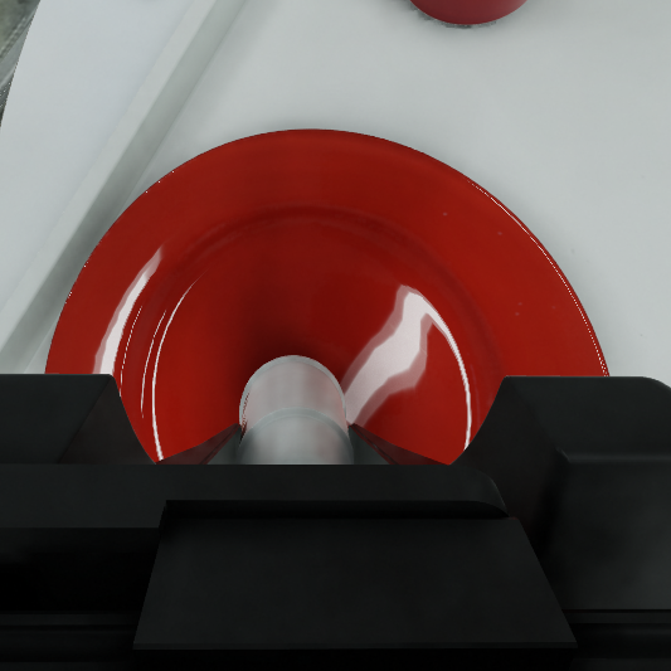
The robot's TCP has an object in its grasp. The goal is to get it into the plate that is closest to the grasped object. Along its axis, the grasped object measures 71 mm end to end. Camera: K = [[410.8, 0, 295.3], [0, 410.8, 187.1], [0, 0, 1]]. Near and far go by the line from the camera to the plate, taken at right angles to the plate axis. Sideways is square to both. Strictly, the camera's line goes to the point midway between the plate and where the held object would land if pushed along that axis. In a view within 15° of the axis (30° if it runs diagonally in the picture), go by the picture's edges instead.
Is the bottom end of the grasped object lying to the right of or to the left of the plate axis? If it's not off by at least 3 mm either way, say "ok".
left
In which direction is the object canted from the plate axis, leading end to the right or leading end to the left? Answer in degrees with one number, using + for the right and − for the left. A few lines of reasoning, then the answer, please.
Leading end at [292, 410]
30 mm back along its center line: [294, 444]
If it were straight, that would be at [278, 436]
The difference has a component of 17.8 px to the right
At about 2.89 px/mm, that's 17.8 / 2.89 = 6.2 mm
Its tail end leans asin(6.2 / 30) = 12° that way, so its leading end points to the left
=> -12
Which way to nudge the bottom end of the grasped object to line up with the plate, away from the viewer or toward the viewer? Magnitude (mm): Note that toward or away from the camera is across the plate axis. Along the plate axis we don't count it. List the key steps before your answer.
Leading end at [292, 410], plate at [298, 417]
Gap along the axis ≈ 8.0 mm
Pushed straight in, it lands at [295, 404]
Its miss has a component of 9.8 px toward the viewer
Scale that way ≈ 2.33 px/mm
Offset = 9.8 / 2.33 = 4.2 mm
=> 4.2 mm away
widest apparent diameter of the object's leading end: 112 px
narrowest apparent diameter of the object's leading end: 105 px
